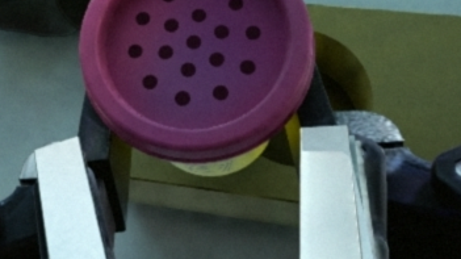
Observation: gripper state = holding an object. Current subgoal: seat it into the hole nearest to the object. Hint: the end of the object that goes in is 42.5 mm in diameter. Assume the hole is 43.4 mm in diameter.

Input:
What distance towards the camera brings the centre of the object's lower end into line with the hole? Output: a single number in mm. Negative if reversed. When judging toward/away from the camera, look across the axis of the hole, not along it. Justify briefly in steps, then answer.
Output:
Lower end at (210, 112), hole at (297, 95)
Gap along the axis ≈ 13.2 mm
Pushed straight in, it lands at (213, 124)
Its miss has a component of 27.4 px towards the camera
Scale that way ≈ 3.2 px/mm
Offset = 27.4 / 3.2 = 8.6 mm
Final answer: -8.6
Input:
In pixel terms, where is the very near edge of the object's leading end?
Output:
(211, 176)
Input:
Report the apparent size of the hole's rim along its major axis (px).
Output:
148 px
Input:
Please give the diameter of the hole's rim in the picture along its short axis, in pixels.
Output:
136 px
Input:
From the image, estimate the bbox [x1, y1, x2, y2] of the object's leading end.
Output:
[146, 52, 275, 176]
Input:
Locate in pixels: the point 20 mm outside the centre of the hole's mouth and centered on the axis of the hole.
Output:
(301, 73)
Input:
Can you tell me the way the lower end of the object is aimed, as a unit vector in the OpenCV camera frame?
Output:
[0.17, 0.43, 0.89]
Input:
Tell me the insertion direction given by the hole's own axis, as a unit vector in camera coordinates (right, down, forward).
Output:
[0.17, 0.42, 0.89]
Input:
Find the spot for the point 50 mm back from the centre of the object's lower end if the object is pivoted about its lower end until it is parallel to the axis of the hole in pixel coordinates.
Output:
(193, 47)
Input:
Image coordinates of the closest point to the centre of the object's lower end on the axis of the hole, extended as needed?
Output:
(299, 81)
